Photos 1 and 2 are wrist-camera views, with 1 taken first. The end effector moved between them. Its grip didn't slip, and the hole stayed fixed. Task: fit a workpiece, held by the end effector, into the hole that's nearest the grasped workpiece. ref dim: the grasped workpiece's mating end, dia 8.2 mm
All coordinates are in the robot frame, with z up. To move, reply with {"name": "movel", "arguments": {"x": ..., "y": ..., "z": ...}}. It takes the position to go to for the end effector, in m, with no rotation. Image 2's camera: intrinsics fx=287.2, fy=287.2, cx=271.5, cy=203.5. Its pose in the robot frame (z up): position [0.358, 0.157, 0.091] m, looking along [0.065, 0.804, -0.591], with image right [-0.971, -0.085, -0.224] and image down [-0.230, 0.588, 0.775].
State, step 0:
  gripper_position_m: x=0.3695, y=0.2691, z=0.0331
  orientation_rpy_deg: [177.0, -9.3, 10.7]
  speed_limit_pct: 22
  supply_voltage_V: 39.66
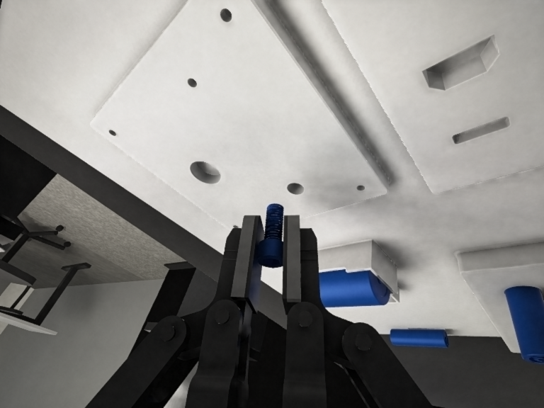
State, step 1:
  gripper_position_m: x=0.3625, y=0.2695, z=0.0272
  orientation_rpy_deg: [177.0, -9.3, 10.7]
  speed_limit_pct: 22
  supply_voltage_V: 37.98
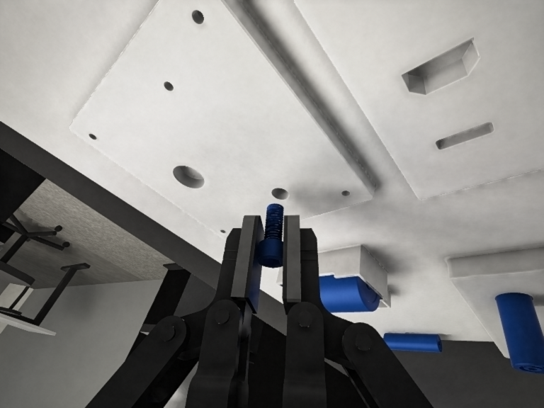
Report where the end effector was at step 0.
x=0.3695, y=0.2691, z=0.0331
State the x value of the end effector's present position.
0.3625
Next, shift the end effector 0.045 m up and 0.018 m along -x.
{"name": "movel", "arguments": {"x": 0.3445, "y": 0.2695, "z": 0.0722}}
